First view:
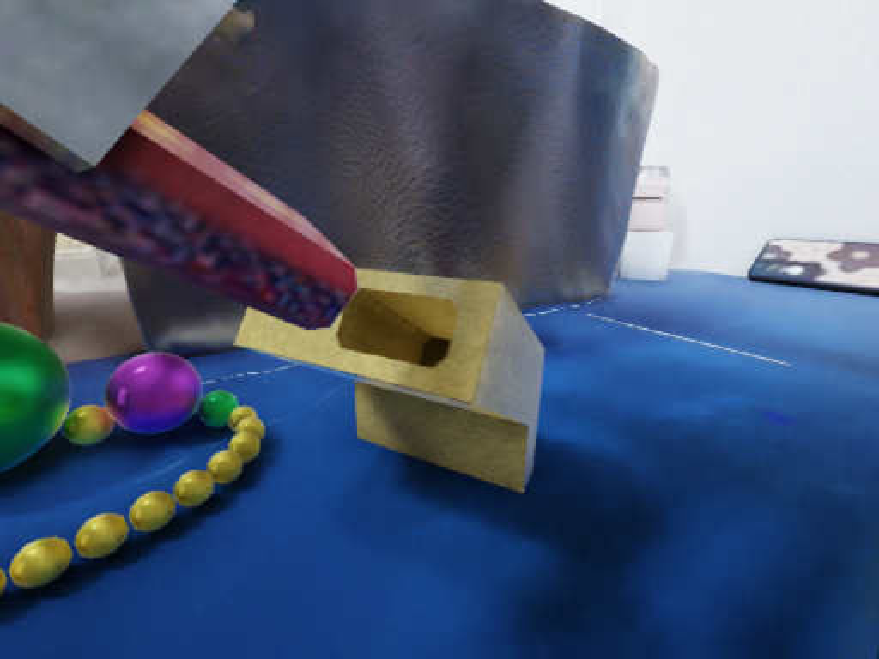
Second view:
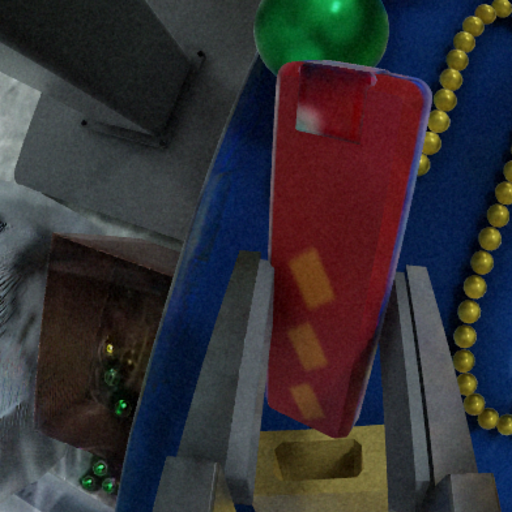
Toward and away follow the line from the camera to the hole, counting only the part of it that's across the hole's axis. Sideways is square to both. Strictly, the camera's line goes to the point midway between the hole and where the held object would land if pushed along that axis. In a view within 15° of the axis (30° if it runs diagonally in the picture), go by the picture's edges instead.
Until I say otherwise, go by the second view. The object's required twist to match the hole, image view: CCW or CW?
CCW

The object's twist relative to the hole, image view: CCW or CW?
CW

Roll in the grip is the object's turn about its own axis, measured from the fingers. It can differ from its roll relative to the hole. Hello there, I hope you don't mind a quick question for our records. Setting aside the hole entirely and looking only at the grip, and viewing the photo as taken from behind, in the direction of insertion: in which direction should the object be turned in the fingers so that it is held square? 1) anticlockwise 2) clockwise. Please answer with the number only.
1

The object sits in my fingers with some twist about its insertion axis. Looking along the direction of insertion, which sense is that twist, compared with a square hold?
Clockwise

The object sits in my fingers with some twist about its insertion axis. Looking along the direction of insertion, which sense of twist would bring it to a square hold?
Counterclockwise

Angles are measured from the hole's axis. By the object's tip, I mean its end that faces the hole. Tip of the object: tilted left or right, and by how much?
Left by 9°

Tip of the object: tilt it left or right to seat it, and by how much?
Right by 9°
